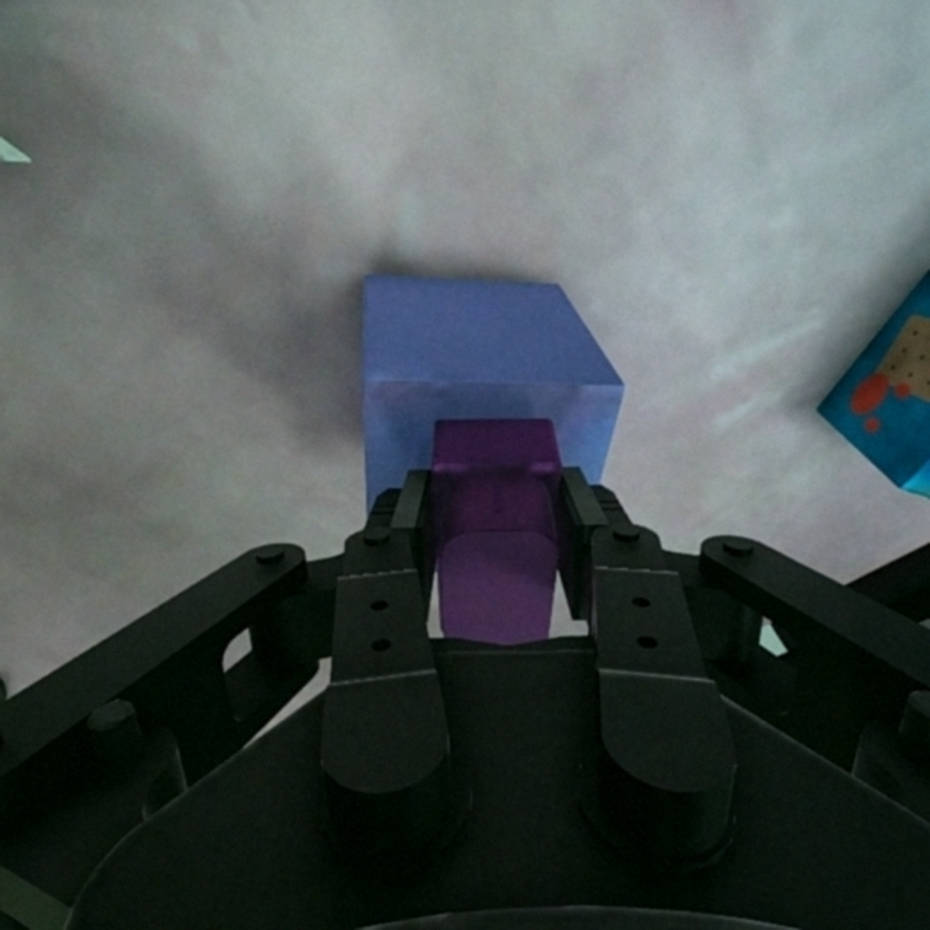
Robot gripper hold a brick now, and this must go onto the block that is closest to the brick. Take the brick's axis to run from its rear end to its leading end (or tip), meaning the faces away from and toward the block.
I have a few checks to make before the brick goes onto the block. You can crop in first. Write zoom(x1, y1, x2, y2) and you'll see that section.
zoom(270, 220, 720, 670)
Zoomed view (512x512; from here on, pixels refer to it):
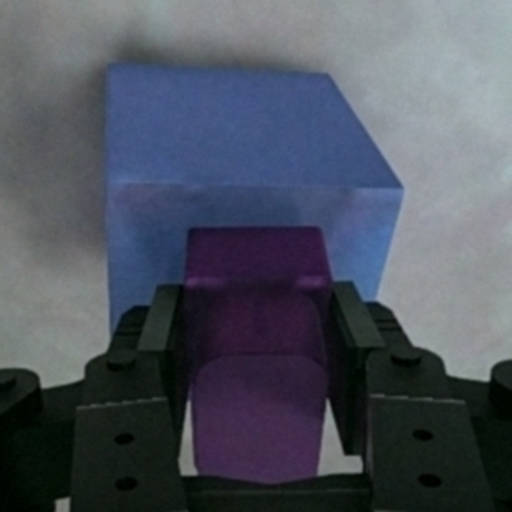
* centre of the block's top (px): [246, 305]
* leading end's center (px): [252, 332]
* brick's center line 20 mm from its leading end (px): [255, 392]
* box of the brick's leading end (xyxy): [186, 225, 323, 417]
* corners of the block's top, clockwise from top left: [103, 182], [409, 183], [351, 396], [111, 407]
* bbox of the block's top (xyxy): [103, 182, 409, 407]
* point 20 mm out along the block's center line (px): [260, 361]
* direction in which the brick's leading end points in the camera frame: [0.00, -0.61, 0.79]
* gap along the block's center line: 6 mm
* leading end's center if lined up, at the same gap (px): [250, 319]
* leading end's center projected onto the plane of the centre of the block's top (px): [249, 317]
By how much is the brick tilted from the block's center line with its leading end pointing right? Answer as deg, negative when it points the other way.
7
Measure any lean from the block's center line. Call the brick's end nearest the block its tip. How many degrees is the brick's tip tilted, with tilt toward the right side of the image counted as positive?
7°
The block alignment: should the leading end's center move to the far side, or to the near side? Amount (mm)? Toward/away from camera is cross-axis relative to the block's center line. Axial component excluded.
4 mm to the near side
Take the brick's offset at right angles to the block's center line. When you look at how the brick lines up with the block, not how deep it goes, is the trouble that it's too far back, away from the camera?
Yes
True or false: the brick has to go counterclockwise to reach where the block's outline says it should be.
False.
